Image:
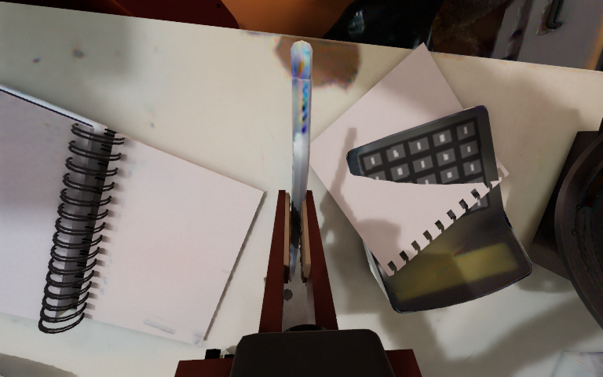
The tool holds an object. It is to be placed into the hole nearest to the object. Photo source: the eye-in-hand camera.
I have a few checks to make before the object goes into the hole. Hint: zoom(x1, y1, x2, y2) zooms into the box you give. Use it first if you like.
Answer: zoom(240, 230, 340, 330)
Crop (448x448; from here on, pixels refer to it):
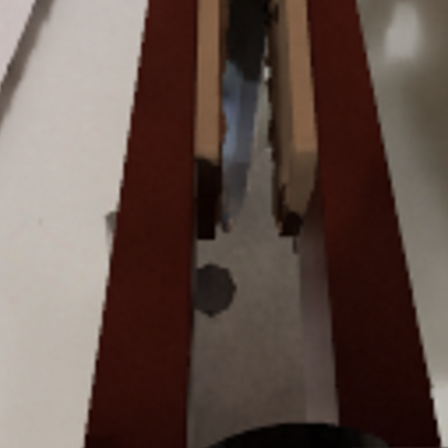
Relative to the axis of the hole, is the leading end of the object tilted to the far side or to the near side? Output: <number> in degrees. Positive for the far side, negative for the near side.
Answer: 0
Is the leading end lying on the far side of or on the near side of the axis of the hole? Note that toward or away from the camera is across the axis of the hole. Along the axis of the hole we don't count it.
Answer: far side
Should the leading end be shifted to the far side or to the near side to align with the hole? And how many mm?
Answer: near side, 3.7 mm
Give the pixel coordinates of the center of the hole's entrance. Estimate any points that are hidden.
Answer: (211, 289)
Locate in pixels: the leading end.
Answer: (226, 229)
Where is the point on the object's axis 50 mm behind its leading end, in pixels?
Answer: (235, 50)
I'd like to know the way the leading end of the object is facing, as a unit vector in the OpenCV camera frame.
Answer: [-0.06, 0.81, 0.58]
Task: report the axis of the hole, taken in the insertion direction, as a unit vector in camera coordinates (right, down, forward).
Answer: [-0.06, 0.81, 0.58]
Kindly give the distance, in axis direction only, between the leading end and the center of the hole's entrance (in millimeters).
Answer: 14.2 mm
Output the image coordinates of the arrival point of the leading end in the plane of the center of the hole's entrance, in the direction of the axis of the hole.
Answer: (224, 269)
